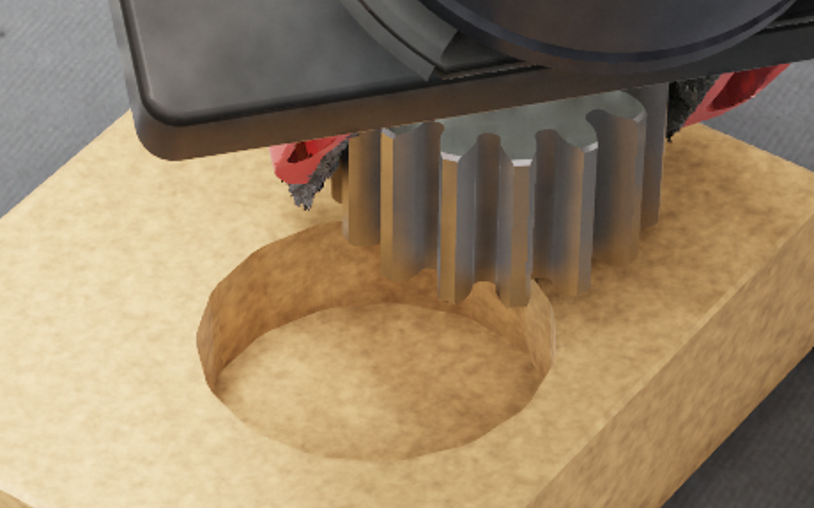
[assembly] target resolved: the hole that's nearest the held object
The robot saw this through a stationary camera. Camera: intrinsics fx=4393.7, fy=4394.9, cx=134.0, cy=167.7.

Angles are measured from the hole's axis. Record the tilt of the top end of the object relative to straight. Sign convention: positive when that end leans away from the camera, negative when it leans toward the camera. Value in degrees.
-2°
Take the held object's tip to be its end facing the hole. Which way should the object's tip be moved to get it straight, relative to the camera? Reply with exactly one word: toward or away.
toward
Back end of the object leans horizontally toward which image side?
Right
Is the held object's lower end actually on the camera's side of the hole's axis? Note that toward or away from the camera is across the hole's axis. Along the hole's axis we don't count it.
No
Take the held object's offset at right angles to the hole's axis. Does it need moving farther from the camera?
No.
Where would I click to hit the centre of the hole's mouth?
(376, 335)
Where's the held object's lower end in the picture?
(496, 195)
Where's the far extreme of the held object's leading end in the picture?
(492, 86)
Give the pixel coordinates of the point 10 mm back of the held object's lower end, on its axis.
(497, 138)
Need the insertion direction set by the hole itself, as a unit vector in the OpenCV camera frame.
[0.06, 0.76, 0.65]
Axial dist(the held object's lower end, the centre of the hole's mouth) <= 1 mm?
No
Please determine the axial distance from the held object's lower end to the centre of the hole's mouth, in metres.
0.0079 m
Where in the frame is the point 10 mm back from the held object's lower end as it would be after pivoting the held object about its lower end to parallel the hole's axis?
(495, 136)
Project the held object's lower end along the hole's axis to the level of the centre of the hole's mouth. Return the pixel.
(496, 241)
